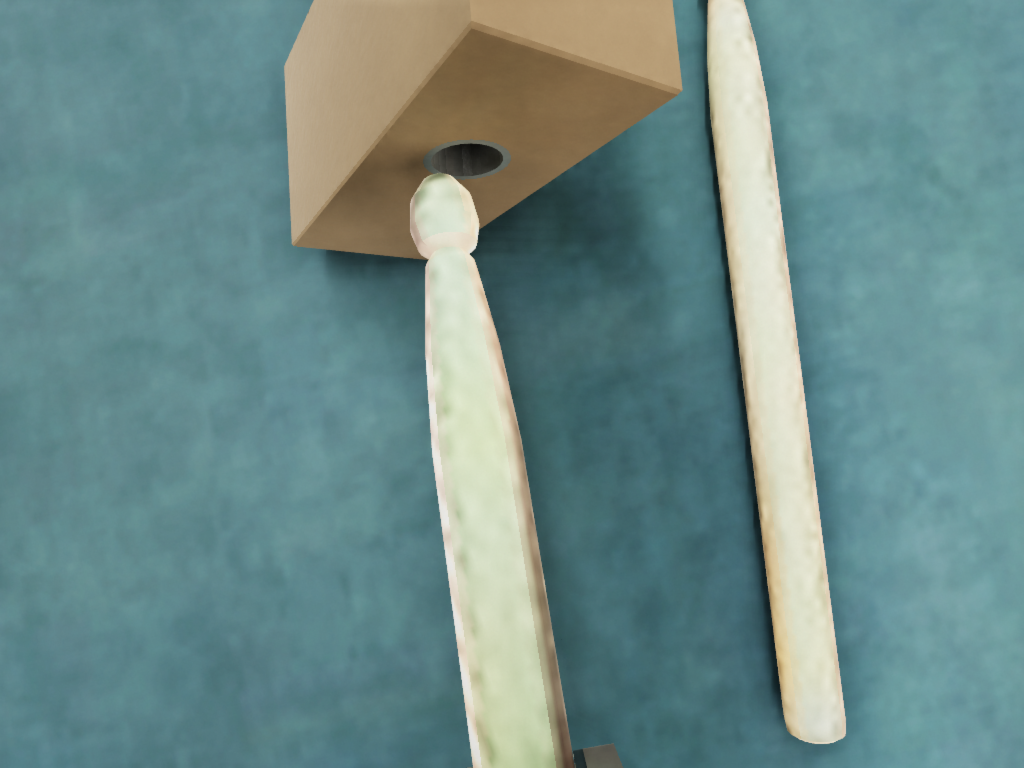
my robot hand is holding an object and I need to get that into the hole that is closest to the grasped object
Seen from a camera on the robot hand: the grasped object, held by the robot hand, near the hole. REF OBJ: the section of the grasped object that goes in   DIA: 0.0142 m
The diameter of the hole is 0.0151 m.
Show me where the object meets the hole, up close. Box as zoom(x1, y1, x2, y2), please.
zoom(210, 30, 570, 390)
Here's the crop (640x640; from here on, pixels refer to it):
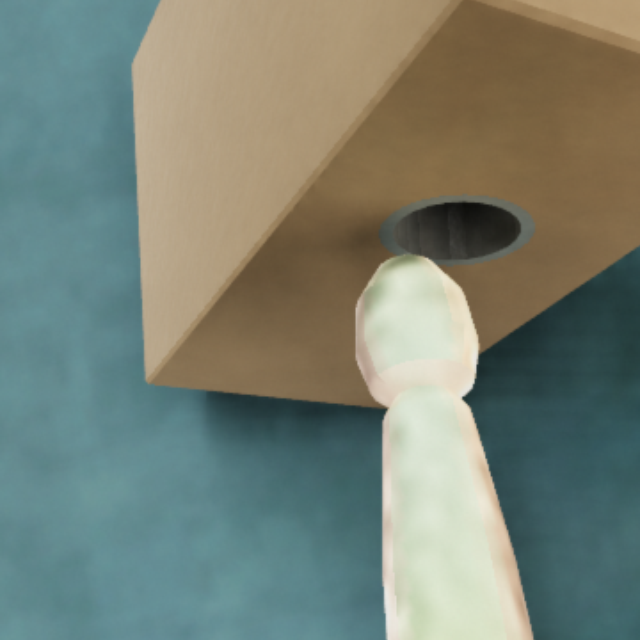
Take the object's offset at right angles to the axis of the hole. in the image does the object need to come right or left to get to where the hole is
right
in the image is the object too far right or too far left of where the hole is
too far left
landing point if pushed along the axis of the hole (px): (401, 222)
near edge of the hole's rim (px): (456, 201)
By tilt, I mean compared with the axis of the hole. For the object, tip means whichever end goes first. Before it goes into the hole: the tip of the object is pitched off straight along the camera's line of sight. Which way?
Away from the lens
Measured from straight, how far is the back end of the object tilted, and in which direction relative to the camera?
10°, toward the camera
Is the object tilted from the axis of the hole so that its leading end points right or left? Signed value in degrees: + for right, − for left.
-4
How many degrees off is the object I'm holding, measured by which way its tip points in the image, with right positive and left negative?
-4°
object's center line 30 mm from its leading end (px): (439, 500)
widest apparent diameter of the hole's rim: 129 px
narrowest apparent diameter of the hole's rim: 58 px
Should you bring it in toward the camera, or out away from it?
Out away from it
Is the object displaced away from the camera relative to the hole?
No
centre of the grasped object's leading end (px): (404, 260)
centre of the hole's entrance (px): (457, 232)
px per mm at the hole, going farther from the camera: 3.8
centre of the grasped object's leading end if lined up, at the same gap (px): (459, 269)
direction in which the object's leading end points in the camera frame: [-0.16, -0.95, 0.27]
